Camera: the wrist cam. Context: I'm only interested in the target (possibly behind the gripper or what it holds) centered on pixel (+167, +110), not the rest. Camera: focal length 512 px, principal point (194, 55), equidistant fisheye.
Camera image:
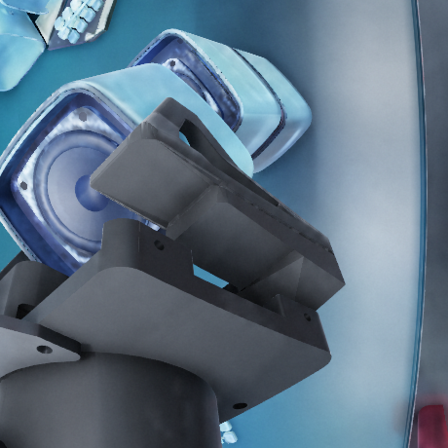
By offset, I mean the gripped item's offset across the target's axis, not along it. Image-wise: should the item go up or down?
Up

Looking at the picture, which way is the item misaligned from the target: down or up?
Down

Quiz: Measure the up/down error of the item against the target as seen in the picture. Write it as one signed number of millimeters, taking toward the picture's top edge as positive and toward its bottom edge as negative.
-25 mm

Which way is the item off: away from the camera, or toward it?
toward

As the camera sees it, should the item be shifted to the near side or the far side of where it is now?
the far side

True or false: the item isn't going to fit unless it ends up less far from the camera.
False

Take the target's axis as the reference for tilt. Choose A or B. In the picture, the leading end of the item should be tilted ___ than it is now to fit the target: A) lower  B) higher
A

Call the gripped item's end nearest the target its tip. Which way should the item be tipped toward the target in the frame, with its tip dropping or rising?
dropping

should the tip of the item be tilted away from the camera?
no
